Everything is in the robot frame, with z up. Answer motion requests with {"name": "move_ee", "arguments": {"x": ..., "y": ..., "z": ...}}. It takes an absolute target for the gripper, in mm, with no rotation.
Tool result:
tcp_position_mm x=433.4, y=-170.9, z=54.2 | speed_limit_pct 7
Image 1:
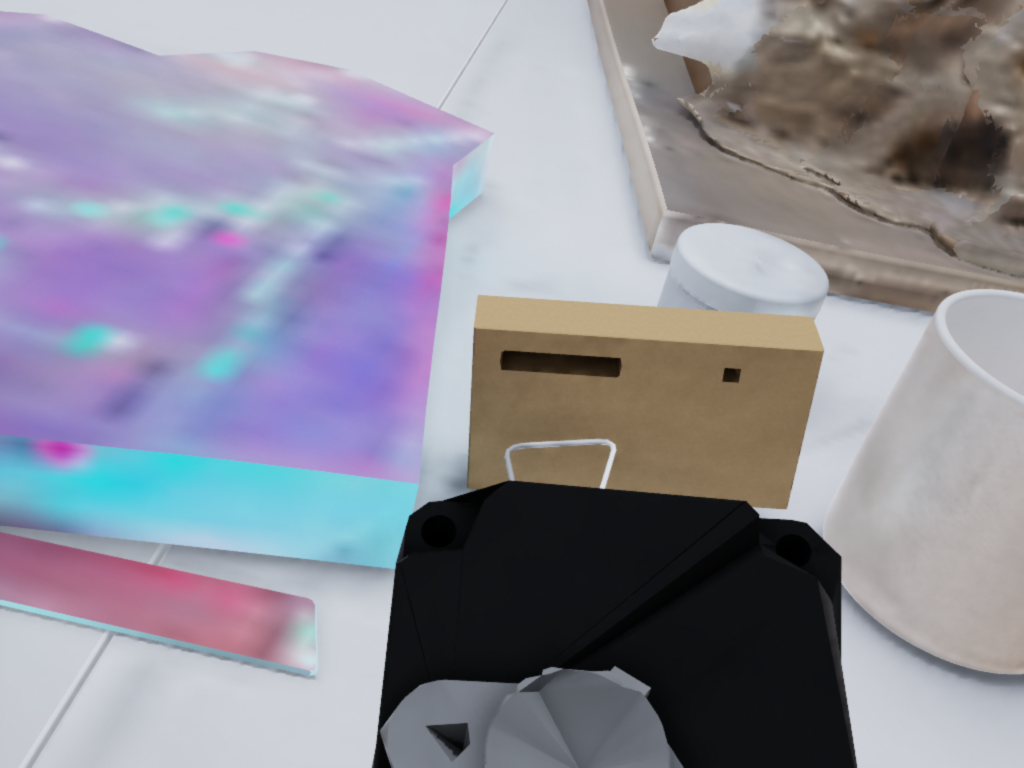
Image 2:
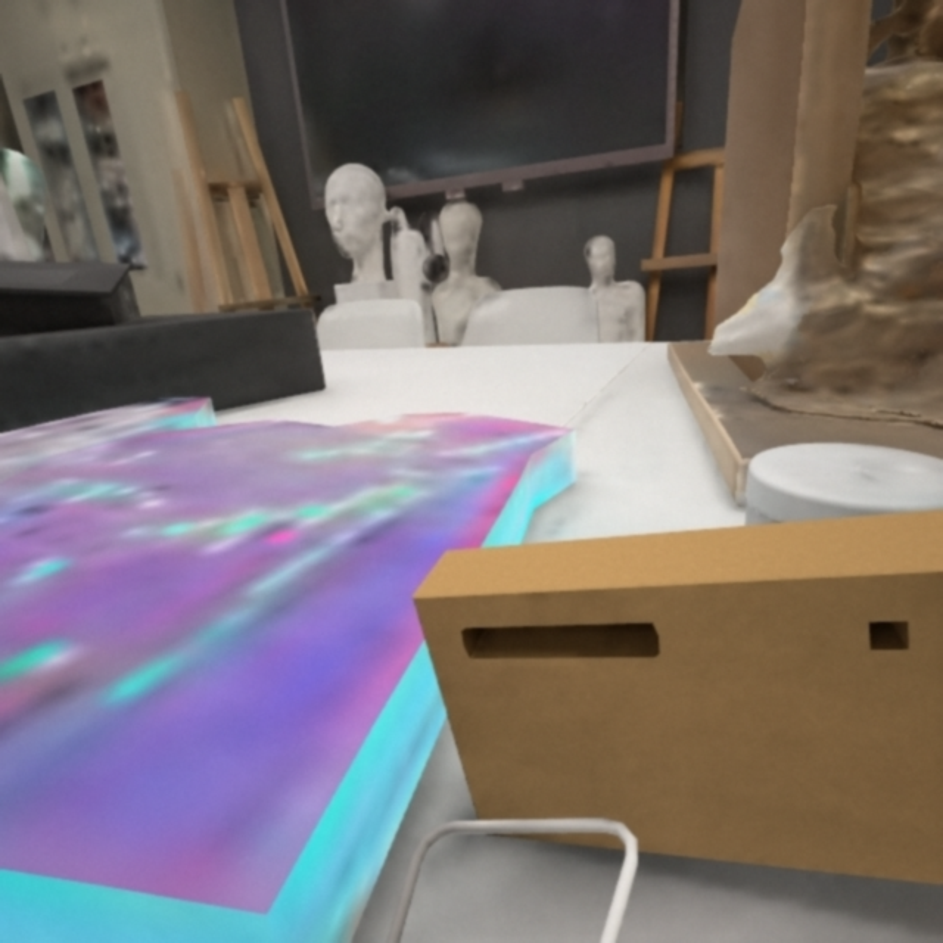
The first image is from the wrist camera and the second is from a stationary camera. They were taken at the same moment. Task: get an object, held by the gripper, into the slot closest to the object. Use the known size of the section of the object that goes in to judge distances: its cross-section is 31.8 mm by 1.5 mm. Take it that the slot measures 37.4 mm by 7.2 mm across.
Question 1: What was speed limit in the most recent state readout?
7%
